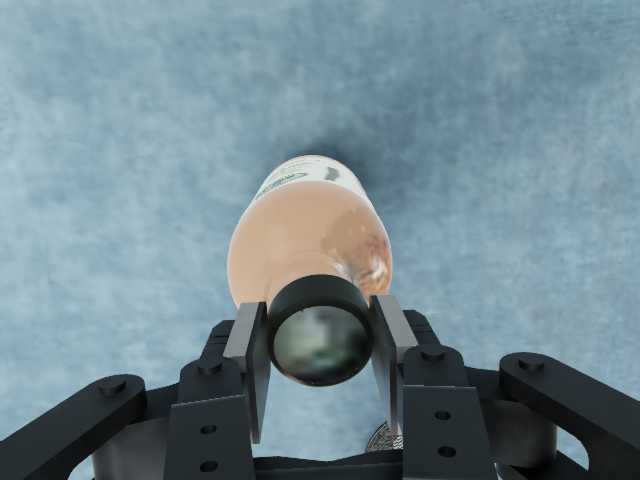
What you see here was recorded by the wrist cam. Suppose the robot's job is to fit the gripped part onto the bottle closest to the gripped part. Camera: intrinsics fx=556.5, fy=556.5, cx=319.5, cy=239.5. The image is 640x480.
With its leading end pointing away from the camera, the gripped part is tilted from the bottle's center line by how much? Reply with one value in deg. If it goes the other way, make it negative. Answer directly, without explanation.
-12
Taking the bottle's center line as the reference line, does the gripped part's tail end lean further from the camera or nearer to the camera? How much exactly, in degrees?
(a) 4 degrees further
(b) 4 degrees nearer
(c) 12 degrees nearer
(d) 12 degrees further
d
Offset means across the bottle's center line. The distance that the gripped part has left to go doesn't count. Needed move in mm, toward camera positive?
-0.7 mm
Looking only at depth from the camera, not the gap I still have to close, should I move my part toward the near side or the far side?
Toward the far side.
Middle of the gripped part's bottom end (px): [319, 316]
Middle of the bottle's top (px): [308, 309]
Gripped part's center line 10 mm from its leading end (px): [319, 336]
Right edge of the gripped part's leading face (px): [370, 317]
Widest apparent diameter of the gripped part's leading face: 101 px
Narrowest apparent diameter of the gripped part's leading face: 86 px
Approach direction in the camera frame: [-0.01, -0.23, 0.97]
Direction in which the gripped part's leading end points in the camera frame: [-0.01, -0.42, 0.91]
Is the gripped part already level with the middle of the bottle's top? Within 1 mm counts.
No
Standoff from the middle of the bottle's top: 8.0 mm
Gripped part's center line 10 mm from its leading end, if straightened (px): [319, 330]
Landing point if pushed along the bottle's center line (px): [318, 307]
